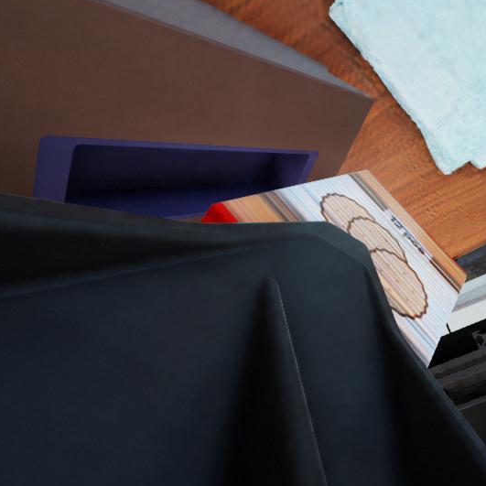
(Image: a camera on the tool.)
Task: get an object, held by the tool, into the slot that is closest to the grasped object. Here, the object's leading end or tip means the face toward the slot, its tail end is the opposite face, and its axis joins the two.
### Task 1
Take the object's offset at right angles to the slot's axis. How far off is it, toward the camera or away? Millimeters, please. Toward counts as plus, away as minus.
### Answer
-4.5 mm
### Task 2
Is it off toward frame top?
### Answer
Yes
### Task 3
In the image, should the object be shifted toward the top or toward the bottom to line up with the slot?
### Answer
Toward the bottom
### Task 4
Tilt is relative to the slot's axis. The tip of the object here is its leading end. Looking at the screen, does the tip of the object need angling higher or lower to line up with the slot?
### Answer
Lower
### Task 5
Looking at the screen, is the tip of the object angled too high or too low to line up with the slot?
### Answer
Too high
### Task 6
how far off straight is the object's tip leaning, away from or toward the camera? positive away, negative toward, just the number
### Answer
-11°
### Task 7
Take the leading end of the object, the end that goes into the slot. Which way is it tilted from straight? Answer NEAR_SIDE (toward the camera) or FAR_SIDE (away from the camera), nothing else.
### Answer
NEAR_SIDE
